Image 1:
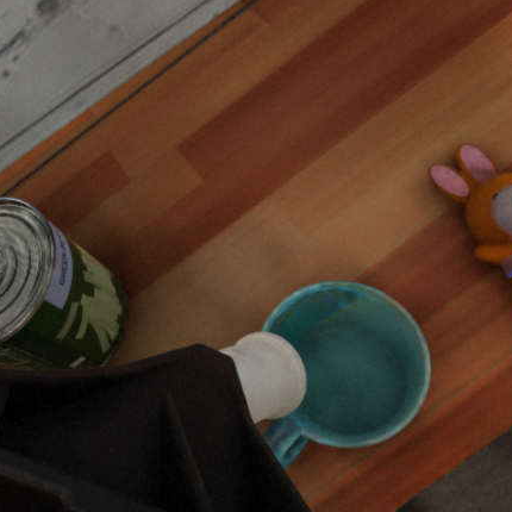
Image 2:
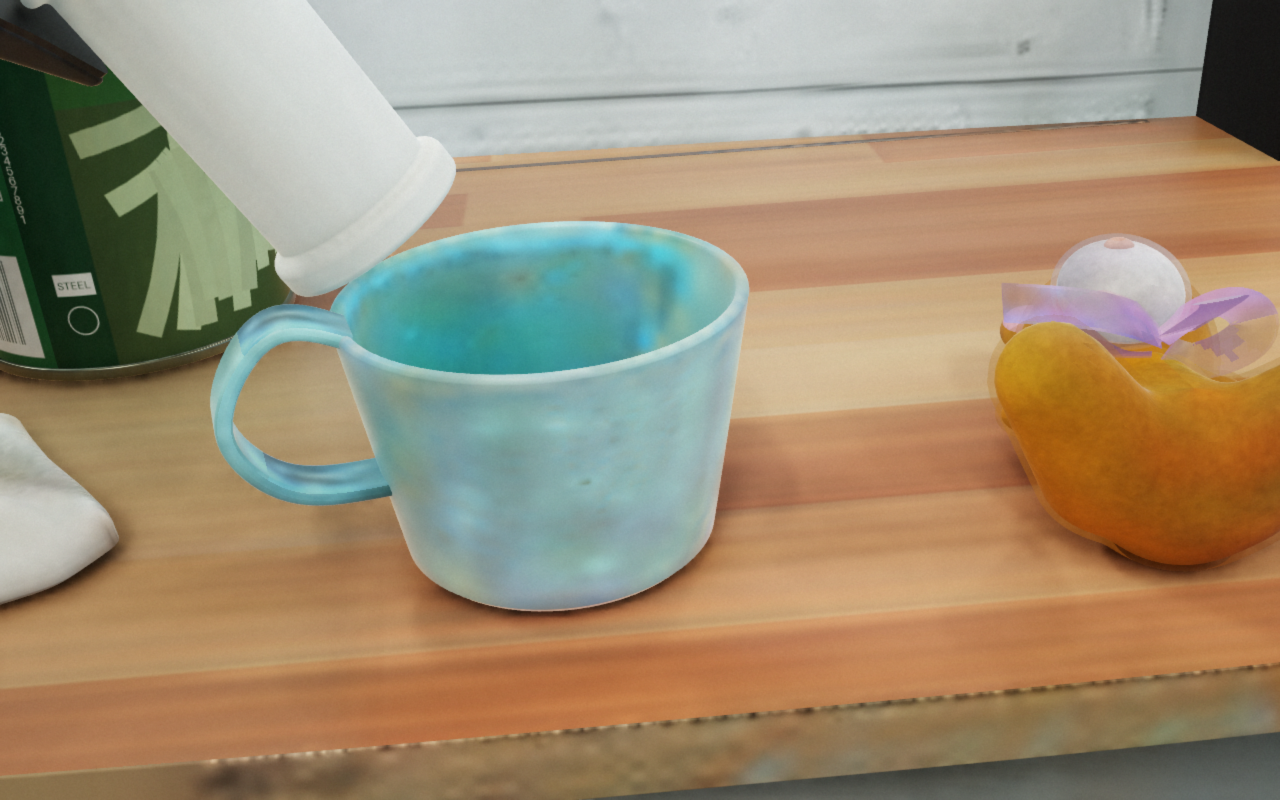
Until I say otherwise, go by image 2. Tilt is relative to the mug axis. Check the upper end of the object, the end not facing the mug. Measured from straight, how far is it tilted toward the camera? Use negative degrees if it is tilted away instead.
3°
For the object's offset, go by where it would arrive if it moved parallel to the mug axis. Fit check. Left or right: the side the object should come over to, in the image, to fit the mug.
Right
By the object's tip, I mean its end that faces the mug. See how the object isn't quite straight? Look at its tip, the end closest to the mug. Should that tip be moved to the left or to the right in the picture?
Left
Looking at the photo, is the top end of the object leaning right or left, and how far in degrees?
Left, 31°
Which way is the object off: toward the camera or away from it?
Away from the camera, 10.1 mm.
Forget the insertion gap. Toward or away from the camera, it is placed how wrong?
Too far away from the camera
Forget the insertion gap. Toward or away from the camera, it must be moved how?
Toward the camera
